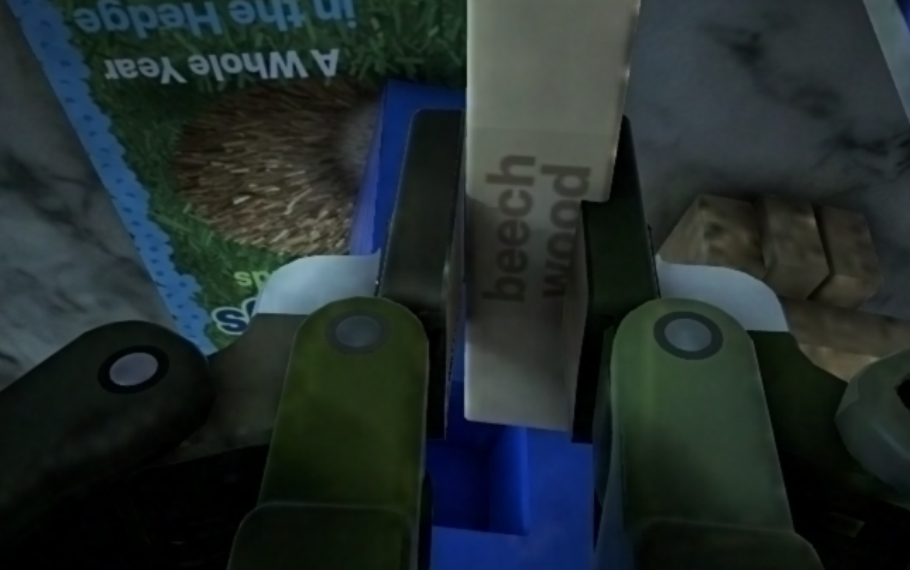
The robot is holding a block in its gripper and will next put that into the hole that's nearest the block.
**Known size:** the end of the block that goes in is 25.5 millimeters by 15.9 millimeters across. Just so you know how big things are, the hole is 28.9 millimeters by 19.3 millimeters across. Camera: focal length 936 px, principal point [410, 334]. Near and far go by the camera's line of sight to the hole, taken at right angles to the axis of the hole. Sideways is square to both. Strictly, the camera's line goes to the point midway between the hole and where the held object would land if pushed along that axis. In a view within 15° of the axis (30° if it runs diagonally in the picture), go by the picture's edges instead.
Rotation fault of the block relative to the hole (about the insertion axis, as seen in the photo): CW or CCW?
CW
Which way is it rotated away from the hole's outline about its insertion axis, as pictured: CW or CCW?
CW
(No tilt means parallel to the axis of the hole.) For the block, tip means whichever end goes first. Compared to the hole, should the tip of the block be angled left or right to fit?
Left.
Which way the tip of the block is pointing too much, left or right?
It points too much to the right.
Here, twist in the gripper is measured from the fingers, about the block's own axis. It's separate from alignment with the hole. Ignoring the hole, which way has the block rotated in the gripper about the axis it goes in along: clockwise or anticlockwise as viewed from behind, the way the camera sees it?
clockwise
